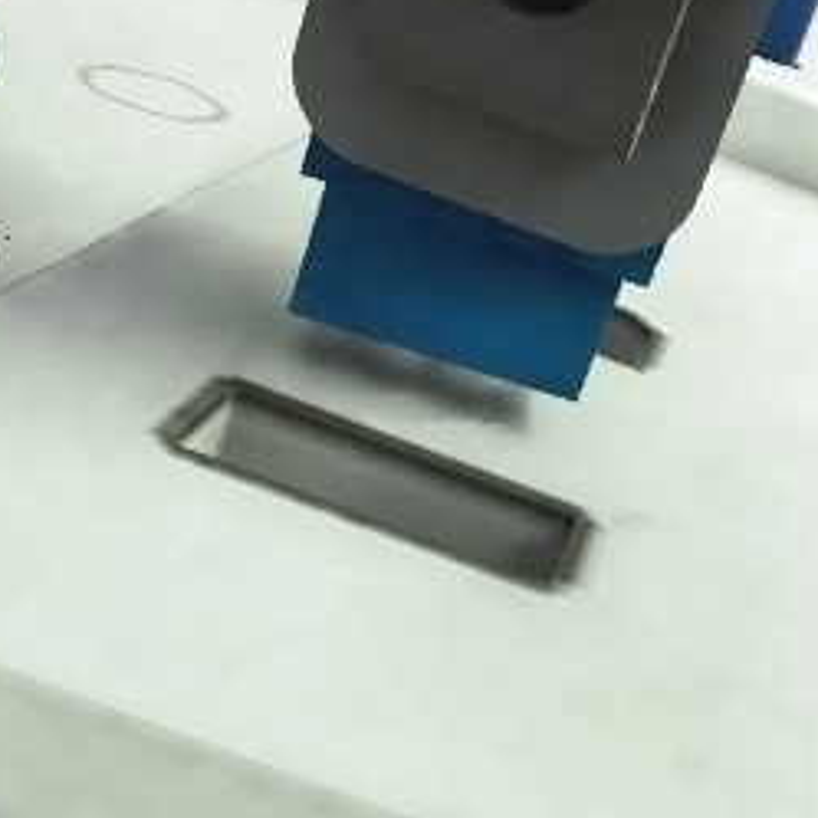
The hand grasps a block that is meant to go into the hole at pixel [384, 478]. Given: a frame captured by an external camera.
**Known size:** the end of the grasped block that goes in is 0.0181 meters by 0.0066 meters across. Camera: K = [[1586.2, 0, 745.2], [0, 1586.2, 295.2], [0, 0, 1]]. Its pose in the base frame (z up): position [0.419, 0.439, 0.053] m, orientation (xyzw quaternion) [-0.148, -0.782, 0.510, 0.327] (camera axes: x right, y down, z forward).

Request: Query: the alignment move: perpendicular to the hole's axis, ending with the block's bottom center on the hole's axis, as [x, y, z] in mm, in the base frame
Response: [8.0, 11.5, 0.0]
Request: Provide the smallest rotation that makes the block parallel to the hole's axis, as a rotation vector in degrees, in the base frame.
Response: [0, 0, 0]
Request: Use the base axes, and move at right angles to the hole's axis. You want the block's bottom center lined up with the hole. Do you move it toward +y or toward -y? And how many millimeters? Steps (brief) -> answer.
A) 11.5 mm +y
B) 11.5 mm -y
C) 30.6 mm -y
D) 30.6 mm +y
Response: Move to the right ≈ -0.5 mm, along [-0.84, 0.55, 0.00]
Move further from the camera ≈ -14.0 mm, along [-0.55, -0.84, 0.00]
y: -0.5 × 0.55 + -14.0 × -0.84 = 11.5 mm
Answer: A
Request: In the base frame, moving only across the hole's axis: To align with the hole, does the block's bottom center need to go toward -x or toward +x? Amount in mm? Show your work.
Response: Move to the right ≈ -0.5 mm, along [-0.84, 0.55, 0.00]
Move further from the camera ≈ -14.0 mm, along [-0.55, -0.84, 0.00]
x: -0.5 × -0.84 + -14.0 × -0.55 = 8.1 mm
Answer: 8.1 mm +x
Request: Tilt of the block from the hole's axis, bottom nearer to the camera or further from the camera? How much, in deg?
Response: 0°
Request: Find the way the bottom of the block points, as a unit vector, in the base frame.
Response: [0.00, 0.00, -1.00]
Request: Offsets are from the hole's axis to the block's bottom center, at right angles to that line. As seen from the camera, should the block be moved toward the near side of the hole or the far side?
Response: near
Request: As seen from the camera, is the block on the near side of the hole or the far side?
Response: far
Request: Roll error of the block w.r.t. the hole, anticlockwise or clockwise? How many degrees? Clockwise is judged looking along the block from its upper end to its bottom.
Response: 9° anticlockwise
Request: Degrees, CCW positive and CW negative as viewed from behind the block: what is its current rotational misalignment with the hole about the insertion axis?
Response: 9°
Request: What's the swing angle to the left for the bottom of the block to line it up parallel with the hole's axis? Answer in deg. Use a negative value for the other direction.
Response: 0
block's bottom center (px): [440, 340]
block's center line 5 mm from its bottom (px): [466, 267]
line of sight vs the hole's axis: 64°
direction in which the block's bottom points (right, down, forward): [-0.36, 0.89, 0.27]
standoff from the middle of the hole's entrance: 3.1 mm
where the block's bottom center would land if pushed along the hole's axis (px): [425, 385]
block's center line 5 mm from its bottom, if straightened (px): [466, 267]
